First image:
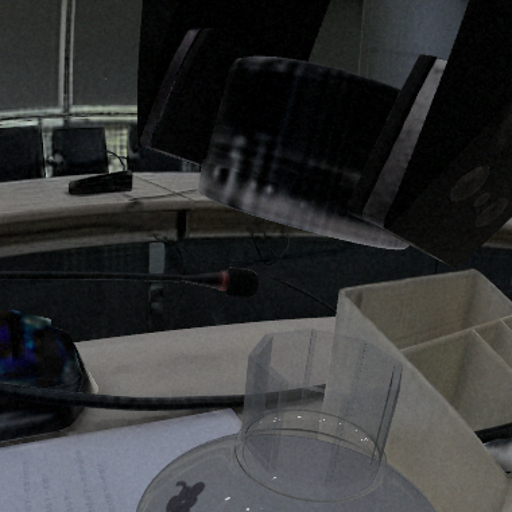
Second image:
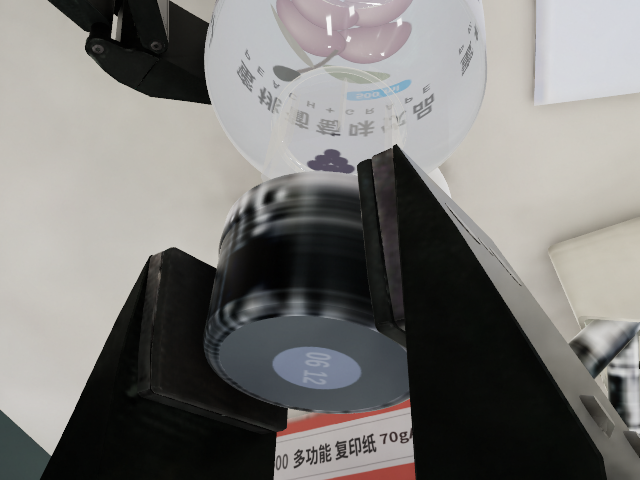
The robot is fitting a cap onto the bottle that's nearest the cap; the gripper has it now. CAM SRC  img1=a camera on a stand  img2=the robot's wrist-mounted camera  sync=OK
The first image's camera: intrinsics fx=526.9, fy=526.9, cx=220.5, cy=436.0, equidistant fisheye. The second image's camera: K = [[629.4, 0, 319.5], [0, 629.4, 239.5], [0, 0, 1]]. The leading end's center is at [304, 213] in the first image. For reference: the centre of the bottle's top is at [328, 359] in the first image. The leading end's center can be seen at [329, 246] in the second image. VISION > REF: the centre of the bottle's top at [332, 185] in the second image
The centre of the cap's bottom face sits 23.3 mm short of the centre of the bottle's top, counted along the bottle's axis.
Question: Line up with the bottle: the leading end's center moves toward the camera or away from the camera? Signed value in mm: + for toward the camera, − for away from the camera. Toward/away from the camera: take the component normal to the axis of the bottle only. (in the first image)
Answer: -2

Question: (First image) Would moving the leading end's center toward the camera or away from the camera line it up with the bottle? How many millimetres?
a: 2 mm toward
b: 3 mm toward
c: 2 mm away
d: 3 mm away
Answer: c

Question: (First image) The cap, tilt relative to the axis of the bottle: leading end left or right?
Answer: left
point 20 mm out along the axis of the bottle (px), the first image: [347, 240]
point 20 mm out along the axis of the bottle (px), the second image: [325, 262]
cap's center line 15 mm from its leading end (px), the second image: [319, 333]
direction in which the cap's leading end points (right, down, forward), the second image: [0.10, -0.77, 0.62]
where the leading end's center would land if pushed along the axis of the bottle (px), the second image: [338, 155]
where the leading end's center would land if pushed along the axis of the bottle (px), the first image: [287, 356]

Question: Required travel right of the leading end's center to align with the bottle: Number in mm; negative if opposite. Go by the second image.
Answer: 0

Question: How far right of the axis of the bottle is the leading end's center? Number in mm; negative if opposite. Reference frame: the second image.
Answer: 0
